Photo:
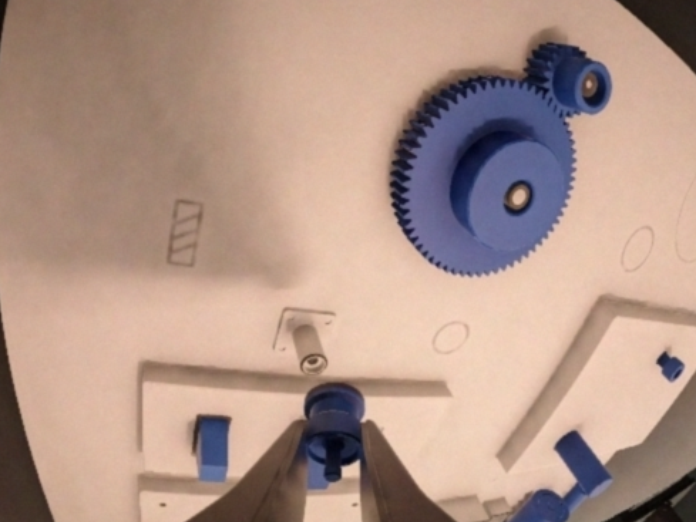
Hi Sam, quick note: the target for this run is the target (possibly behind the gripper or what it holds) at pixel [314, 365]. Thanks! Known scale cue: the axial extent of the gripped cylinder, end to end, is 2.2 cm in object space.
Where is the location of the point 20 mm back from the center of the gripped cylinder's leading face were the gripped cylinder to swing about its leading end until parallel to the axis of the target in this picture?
[357, 468]

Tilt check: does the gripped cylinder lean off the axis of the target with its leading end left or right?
Right

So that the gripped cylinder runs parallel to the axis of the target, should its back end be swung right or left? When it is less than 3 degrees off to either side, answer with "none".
Right

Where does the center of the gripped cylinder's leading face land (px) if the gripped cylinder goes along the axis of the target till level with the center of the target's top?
[313, 340]

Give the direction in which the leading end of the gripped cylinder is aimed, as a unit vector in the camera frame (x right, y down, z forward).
[0.03, -0.49, 0.87]

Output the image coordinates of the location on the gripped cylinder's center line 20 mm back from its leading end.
[332, 469]

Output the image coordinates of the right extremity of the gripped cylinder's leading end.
[364, 398]

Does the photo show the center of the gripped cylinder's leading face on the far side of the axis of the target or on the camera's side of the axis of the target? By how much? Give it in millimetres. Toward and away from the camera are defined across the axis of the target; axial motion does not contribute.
Camera's side, 9.5 mm

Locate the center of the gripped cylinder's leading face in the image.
[334, 402]

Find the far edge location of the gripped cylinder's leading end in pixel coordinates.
[340, 421]

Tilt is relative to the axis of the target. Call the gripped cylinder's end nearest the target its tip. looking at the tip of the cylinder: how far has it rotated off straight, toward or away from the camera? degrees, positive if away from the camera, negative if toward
+4°
